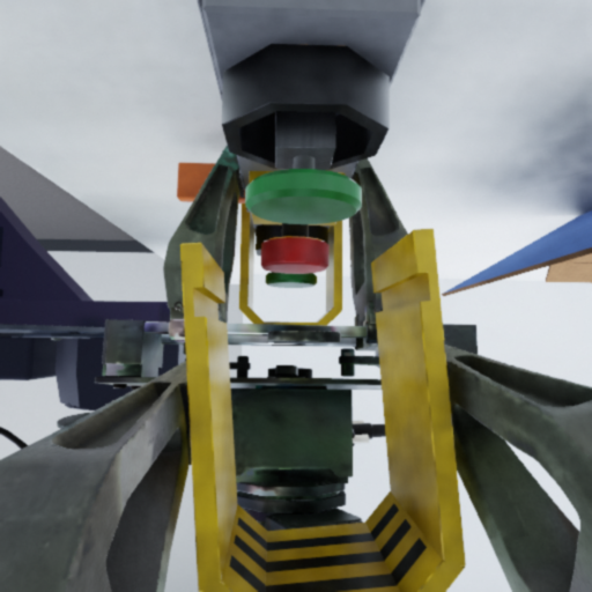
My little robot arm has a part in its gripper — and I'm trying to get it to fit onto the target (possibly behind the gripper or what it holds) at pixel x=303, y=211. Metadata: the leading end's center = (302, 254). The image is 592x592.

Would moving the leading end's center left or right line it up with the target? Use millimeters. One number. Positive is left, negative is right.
-0.1
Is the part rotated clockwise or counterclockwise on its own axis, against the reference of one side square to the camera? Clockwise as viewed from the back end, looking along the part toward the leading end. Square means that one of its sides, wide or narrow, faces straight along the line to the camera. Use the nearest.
Clockwise
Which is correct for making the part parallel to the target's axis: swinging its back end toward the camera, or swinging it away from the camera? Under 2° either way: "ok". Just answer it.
ok
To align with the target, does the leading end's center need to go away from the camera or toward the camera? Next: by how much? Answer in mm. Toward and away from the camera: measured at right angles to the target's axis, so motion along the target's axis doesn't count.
Toward, 3.2 mm
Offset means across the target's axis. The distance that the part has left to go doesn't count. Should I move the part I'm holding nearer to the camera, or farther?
I should move it nearer.
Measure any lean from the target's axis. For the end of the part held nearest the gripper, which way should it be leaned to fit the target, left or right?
left
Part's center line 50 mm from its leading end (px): (315, 435)
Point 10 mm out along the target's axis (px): (302, 247)
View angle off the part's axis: 80°
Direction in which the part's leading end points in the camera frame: [-0.07, -0.99, 0.08]
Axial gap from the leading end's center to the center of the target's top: 11.3 mm
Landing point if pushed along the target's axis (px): (302, 214)
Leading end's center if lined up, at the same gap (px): (302, 252)
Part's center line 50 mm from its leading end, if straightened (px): (300, 436)
